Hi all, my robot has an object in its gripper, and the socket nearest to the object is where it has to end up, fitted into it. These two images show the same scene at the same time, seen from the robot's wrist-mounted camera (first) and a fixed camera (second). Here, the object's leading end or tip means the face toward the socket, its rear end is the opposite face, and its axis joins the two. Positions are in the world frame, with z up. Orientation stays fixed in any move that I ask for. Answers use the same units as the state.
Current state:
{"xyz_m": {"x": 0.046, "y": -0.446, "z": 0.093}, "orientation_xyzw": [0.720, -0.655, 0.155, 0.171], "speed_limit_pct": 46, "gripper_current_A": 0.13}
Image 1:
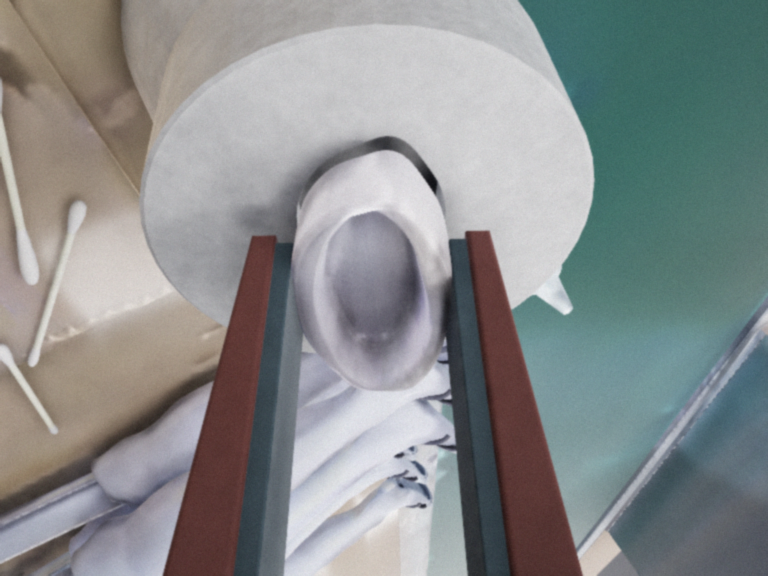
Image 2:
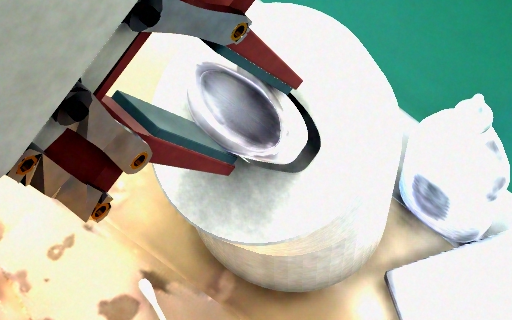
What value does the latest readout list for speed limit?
46%
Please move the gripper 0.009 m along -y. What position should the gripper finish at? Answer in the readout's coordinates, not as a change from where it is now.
{"x": 0.046, "y": -0.455, "z": 0.093}
